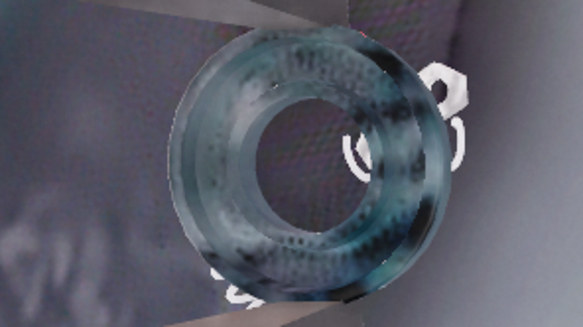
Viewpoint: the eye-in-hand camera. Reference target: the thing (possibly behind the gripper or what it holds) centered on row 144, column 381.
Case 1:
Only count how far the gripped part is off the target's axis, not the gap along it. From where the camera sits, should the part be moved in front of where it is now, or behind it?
in front

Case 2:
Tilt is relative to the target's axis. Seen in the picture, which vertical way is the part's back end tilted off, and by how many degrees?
Up, 2°

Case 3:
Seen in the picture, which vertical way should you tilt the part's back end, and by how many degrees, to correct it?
Down, 2°

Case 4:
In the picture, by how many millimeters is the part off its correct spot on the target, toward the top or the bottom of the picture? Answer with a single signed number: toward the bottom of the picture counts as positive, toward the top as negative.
+3.3 mm

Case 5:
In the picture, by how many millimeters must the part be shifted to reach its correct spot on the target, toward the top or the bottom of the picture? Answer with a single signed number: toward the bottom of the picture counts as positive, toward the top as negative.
-3.3 mm

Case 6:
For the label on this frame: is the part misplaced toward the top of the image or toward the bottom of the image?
Bottom
